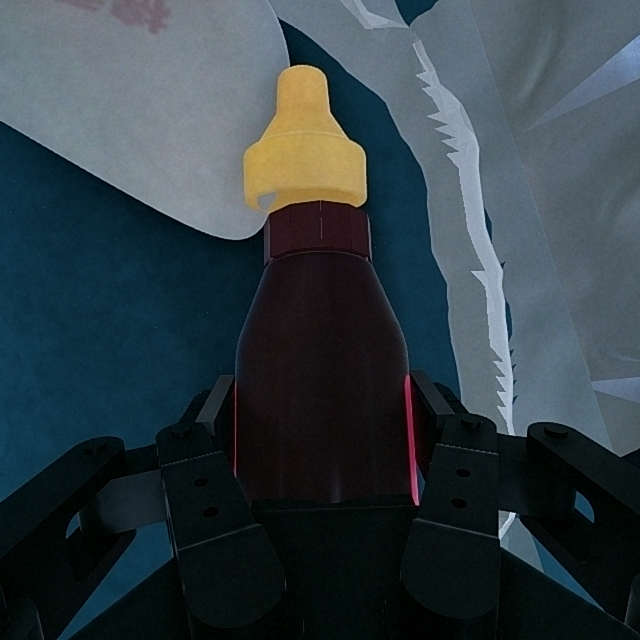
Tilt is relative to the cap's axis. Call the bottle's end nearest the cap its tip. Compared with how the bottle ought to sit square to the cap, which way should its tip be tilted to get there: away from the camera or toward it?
Toward it
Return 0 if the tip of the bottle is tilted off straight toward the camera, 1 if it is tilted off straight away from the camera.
1
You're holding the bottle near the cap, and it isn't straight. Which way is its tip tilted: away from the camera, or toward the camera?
away
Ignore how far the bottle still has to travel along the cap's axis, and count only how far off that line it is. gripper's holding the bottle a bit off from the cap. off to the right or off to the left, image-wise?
to the right
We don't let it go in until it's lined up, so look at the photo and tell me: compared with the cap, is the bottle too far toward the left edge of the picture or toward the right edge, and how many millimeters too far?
Toward the right edge, 3.7 mm
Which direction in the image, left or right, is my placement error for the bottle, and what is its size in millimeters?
Right, 3.7 mm
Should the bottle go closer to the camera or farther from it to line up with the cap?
Farther
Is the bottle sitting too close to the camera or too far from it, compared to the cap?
Too close
